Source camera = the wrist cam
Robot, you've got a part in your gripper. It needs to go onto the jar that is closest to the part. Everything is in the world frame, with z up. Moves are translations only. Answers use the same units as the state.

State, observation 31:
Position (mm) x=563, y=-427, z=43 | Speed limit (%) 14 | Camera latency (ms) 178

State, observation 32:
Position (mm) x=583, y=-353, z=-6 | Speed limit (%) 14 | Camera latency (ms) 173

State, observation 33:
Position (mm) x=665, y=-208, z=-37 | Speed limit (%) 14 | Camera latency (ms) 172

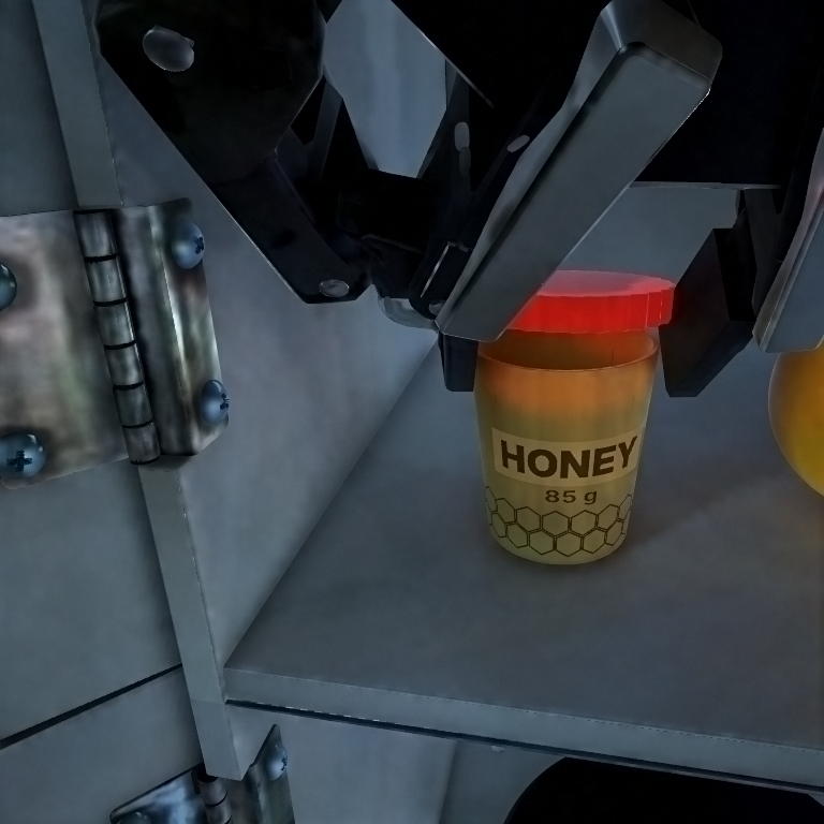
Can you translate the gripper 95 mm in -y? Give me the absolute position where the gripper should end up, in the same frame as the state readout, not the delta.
x=665, y=-303, z=-37
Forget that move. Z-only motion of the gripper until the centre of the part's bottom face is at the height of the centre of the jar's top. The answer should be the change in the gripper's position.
x=0, y=0, z=-6
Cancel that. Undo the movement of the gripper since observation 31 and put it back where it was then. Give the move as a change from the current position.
x=-102, y=-219, z=80
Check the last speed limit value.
14%
